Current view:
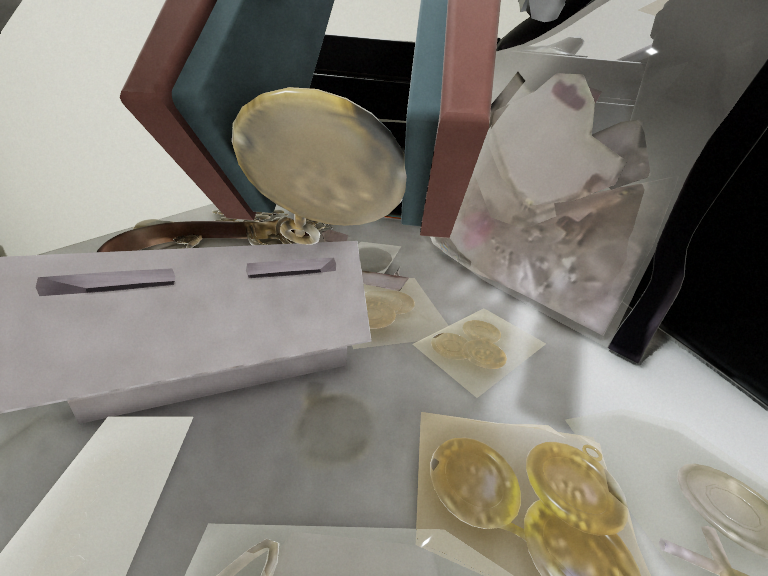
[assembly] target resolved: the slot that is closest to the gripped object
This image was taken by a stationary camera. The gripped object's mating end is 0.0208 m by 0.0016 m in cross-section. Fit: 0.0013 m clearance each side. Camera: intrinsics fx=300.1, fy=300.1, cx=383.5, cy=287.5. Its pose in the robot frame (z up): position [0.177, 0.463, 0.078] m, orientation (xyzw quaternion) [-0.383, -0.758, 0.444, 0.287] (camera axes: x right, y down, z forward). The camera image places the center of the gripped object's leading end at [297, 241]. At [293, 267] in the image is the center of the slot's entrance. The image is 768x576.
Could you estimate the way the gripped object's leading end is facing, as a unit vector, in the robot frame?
[-0.37, -0.66, -0.66]
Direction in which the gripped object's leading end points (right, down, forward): [-0.41, 0.26, 0.87]

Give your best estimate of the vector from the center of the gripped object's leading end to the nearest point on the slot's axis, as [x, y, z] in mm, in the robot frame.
[-1.9, 1.5, -0.4]

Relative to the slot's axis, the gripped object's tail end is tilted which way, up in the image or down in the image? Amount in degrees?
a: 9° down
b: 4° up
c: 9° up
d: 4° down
c

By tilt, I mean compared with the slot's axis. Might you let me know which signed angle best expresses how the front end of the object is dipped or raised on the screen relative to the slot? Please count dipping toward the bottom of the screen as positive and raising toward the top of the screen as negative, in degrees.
+9°
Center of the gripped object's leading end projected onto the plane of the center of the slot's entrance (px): [284, 266]
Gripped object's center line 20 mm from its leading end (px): [322, 177]

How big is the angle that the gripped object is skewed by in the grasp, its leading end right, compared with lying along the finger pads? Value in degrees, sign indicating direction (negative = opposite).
-26
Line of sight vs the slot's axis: 12°
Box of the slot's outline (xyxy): [245, 257, 336, 278]

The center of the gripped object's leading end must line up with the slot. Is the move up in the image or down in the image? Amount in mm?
0.0 mm

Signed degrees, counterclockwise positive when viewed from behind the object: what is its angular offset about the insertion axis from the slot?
-20

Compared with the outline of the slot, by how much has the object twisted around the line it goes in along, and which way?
Clockwise, 20°.
